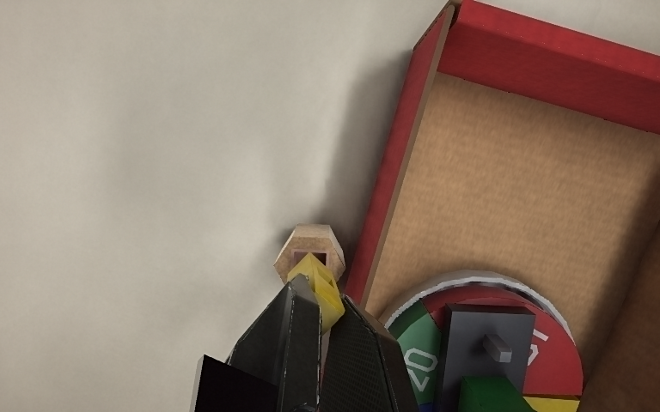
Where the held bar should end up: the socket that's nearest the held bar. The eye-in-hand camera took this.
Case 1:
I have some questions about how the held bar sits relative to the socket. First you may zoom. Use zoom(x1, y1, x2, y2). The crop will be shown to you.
zoom(270, 210, 370, 310)
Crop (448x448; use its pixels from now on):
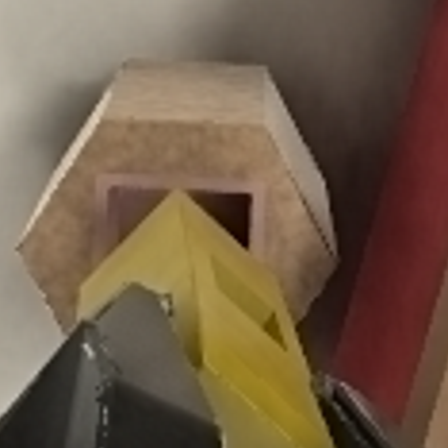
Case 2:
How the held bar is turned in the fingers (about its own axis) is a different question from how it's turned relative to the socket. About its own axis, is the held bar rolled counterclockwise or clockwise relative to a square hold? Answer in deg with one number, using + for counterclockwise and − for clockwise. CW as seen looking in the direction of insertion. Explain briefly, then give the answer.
Across its leading end, its midline runs from (129, 334) to (227, 232)
Square in the fingers, that would run from (144, 344) to (213, 222)
So it's rolled about 15° clockwise
So: -15
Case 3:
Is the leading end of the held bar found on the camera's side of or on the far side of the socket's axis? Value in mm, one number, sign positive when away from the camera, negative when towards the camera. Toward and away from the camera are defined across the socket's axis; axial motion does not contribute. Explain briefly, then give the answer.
Leading end at (178, 283), socket at (177, 259)
Gap along the axis ≈ 6.0 mm
Pushed straight in, it lands at (181, 260)
Its miss has a component of 1.3 px away from the camera
Scale that way ≈ 9.3 px/mm
Offset = 1.3 / 9.3 = 0.1 mm
So: +0.1
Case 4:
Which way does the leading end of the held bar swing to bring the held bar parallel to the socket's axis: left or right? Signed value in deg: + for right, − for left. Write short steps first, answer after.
Leading end at (178, 283)
10 mm back along its center line: (184, 321)
If it were straight, that would be at (172, 325)
The difference has a component of 11.2 px right
At about 10.94 px/mm, that's 11.2 / 10.94 = 1.0 mm
Its rear end leans asin(1.0 / 10) = 6° that way, so its leading end points left
So: +6
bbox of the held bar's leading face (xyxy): [77, 185, 277, 379]
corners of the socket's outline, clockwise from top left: (108, 186), (252, 192), (245, 330), (103, 324)
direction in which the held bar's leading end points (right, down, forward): [-0.12, -0.12, 0.99]
